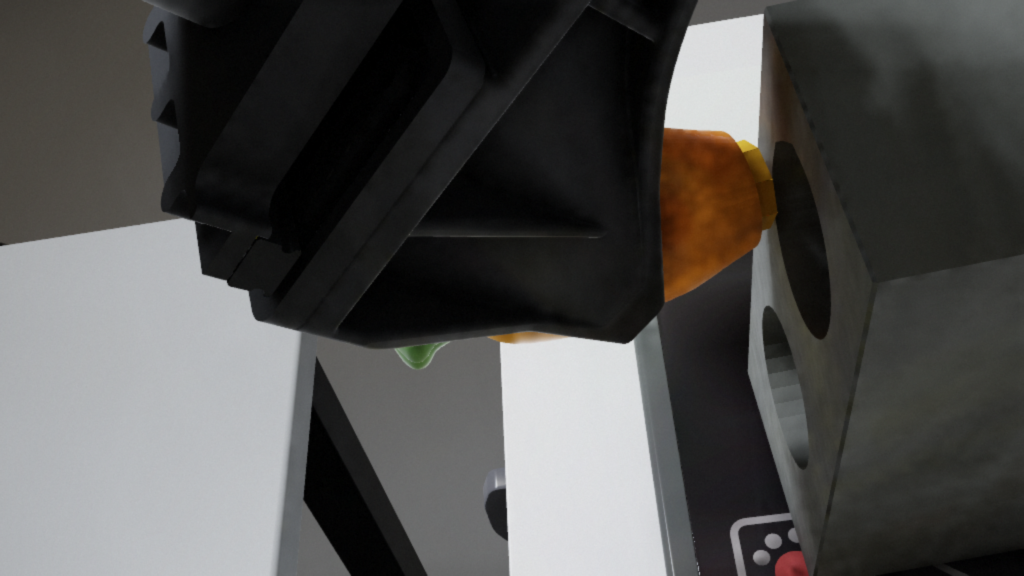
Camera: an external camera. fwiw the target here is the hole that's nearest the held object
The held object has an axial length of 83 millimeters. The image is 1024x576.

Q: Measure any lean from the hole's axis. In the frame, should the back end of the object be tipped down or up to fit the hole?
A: up
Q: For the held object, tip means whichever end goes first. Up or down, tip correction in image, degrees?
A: Down 4.4°
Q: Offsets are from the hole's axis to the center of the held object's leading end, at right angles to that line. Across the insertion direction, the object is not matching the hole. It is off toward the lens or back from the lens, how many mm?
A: Back from the lens, 15.5 mm.
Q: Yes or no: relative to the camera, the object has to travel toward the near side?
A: Yes
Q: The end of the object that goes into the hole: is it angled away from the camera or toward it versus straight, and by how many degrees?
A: Away from the camera, 8.0°
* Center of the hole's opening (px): (799, 238)
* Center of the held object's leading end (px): (758, 183)
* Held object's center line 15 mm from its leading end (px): (688, 203)
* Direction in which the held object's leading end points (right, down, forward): [0.96, -0.27, 0.09]
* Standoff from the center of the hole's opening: 2.7 mm
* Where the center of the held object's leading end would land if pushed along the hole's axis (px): (771, 181)
